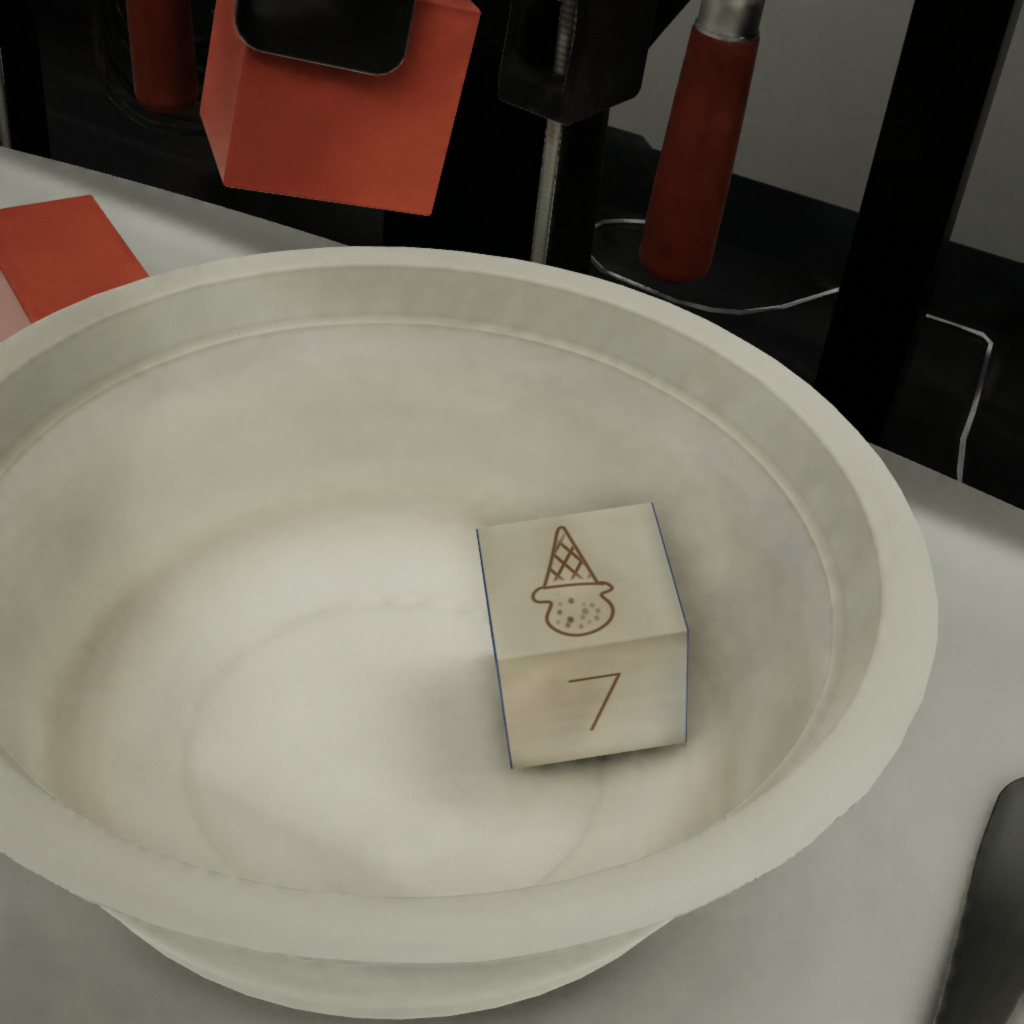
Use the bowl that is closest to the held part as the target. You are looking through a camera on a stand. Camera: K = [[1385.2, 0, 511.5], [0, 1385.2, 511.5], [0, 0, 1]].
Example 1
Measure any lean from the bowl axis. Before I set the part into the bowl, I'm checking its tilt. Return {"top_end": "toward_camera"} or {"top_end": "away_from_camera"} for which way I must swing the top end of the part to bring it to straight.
{"top_end": "toward_camera"}
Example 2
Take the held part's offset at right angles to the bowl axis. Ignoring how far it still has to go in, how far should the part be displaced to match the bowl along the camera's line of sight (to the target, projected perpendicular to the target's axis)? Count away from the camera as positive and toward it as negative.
-30 mm
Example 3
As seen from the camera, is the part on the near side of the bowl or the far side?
far
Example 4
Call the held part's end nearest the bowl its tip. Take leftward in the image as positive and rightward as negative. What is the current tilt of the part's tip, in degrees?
10.9°
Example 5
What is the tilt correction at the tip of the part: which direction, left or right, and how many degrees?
Right, 10.9°
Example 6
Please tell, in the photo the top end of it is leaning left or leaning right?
right
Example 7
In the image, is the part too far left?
Yes
